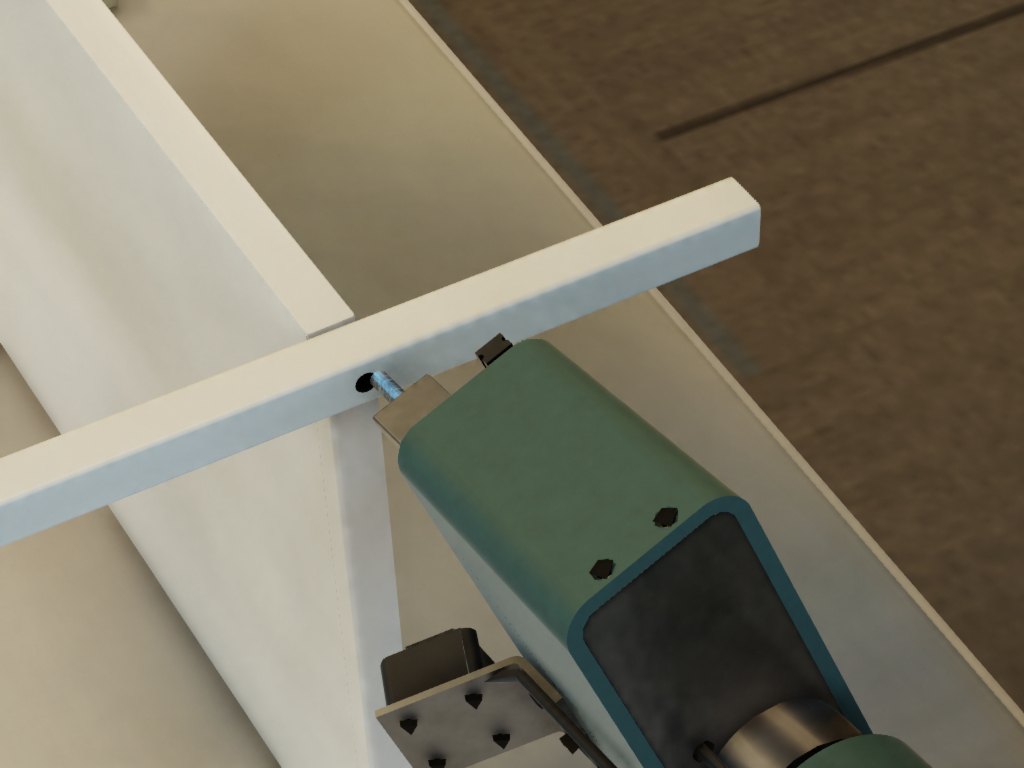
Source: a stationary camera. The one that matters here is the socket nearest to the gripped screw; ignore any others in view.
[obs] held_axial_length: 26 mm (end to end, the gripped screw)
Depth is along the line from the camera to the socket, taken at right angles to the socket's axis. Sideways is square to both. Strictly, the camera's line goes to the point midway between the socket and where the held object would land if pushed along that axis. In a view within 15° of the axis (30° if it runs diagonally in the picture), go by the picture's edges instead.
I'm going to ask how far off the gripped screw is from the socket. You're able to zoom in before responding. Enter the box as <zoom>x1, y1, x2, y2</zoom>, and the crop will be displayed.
<zoom>310, 330, 410, 430</zoom>
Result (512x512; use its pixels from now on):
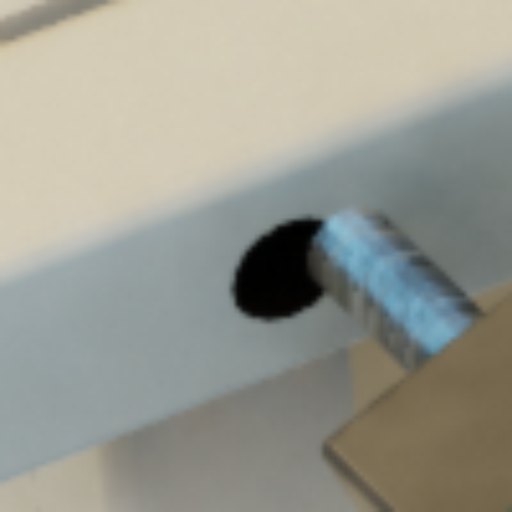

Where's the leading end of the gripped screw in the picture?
x=344, y=243

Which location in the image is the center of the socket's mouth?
x=289, y=268

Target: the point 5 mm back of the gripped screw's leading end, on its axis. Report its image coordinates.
x=392, y=289

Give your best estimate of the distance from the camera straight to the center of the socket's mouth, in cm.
74.6 cm

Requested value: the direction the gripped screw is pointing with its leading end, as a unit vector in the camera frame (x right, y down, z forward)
[-0.51, -0.47, 0.72]

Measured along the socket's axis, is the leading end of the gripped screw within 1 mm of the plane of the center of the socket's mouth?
yes

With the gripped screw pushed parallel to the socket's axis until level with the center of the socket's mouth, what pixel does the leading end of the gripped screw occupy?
x=338, y=236

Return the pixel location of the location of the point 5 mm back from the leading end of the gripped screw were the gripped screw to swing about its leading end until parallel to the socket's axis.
x=391, y=302

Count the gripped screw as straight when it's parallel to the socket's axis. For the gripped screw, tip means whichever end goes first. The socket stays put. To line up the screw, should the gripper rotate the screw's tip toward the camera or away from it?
Rotate the tip 7° toward the camera.

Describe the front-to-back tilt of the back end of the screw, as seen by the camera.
Leaning toward the camera

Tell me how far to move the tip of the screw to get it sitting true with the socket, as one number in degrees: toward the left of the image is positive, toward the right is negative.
-5°

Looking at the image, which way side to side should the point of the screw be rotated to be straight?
Right
